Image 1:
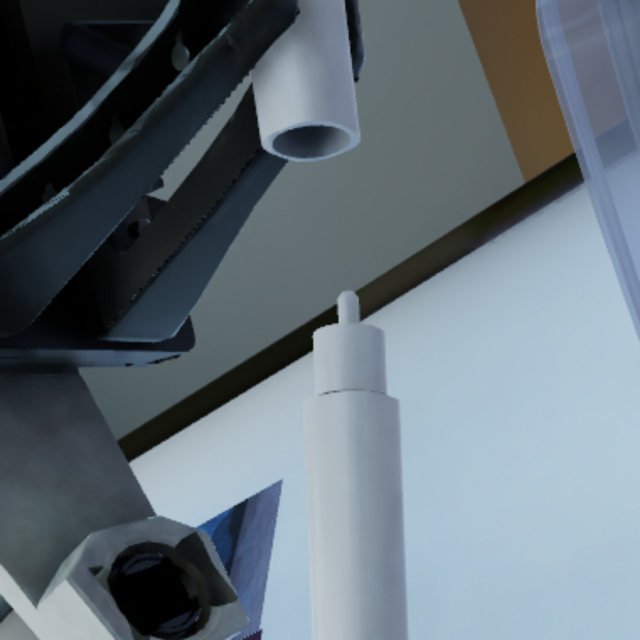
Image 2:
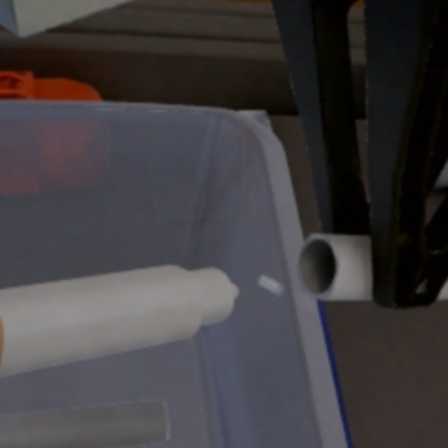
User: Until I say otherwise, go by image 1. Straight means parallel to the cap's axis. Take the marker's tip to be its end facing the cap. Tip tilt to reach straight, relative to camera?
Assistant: 12° toward the camera.

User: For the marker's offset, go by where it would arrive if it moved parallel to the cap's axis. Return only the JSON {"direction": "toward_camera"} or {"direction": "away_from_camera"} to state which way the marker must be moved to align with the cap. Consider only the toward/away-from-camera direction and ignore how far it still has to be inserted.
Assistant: {"direction": "away_from_camera"}

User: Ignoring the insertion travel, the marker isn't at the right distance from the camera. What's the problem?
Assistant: It's too close to the camera.

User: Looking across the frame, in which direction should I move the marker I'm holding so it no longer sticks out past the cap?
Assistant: To the left.

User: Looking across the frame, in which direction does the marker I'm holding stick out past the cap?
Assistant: To the right.

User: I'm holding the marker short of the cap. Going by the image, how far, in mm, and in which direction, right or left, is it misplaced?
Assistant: 2.4 mm, right

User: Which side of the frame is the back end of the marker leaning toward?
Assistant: Left

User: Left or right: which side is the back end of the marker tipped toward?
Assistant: Left
